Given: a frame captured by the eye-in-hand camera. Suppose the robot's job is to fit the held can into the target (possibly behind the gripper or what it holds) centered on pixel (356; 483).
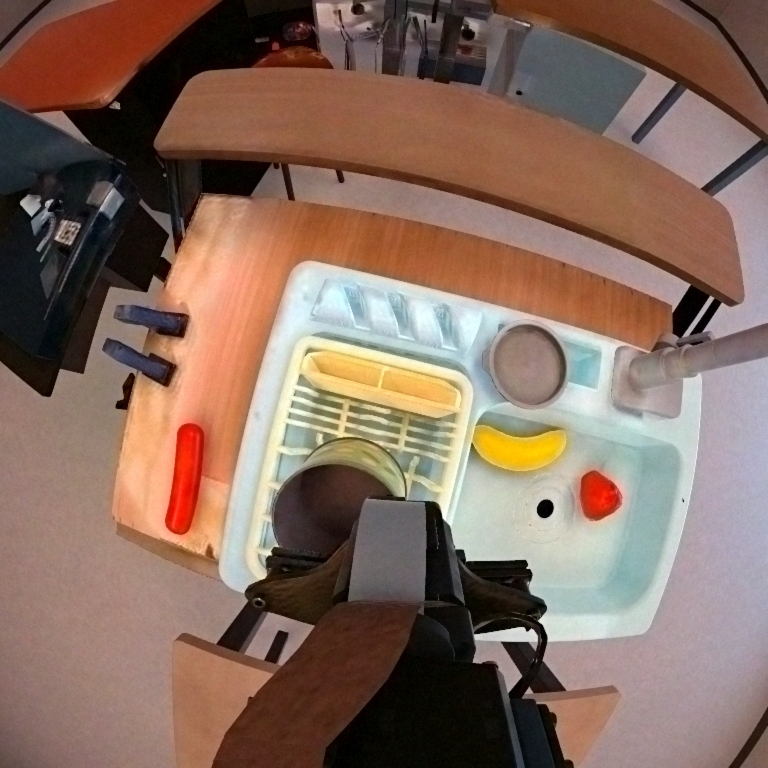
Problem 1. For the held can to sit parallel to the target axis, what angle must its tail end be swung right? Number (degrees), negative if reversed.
4
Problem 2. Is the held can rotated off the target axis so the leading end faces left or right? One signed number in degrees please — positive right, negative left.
4
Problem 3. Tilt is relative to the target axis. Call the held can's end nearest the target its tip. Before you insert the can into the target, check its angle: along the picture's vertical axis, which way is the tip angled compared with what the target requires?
Up
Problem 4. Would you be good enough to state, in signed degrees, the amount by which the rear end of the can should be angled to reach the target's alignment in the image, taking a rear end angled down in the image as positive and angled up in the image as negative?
-9°
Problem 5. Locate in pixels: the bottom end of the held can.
(351, 490)
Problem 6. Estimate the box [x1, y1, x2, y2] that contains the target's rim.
[251, 343, 467, 609]
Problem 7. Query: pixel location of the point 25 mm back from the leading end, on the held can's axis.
(345, 504)
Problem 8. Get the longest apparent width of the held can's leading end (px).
110
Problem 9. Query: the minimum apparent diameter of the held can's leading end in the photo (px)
101
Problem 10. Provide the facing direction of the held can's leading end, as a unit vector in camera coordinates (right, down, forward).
[0.04, -0.04, 1.00]
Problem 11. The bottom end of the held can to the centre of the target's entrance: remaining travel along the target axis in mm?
Hard to tell from nearly end-on: roughly 10 to 36 mm. A side view would settle it.
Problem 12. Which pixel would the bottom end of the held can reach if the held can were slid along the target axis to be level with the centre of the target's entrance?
(353, 484)
